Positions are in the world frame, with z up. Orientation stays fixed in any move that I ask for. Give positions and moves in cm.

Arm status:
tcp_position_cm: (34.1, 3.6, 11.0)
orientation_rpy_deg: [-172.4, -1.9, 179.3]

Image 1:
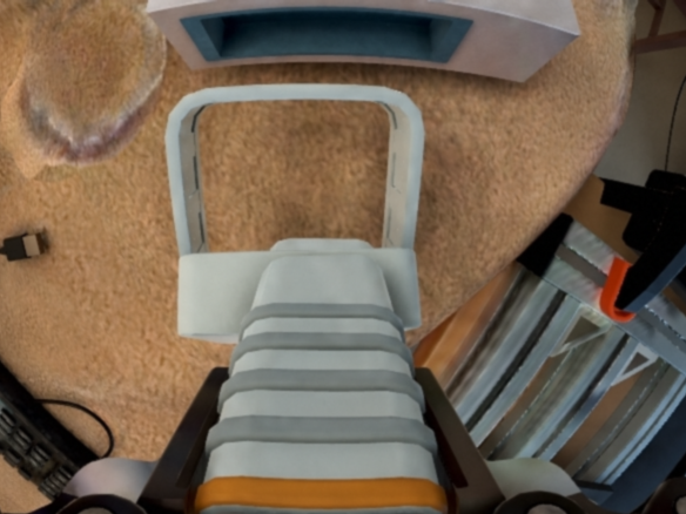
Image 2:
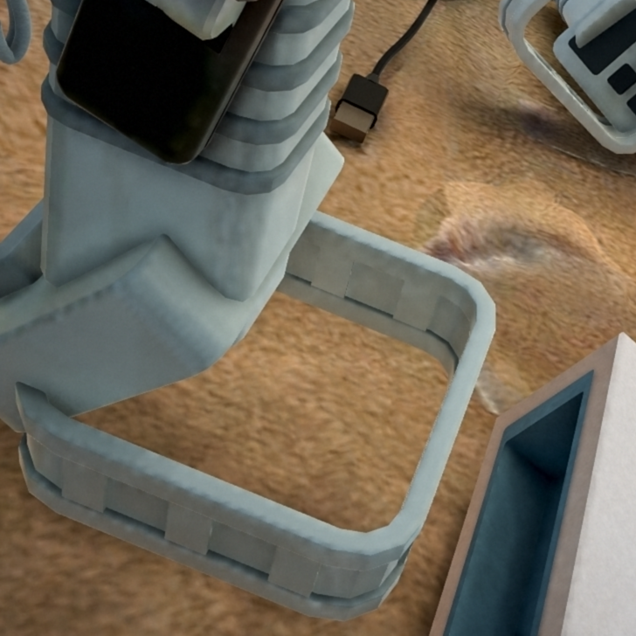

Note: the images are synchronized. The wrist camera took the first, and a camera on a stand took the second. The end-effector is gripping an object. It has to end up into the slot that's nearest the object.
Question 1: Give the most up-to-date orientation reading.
[-172.4, -1.9, 179.3]
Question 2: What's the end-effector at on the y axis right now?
3.6 cm
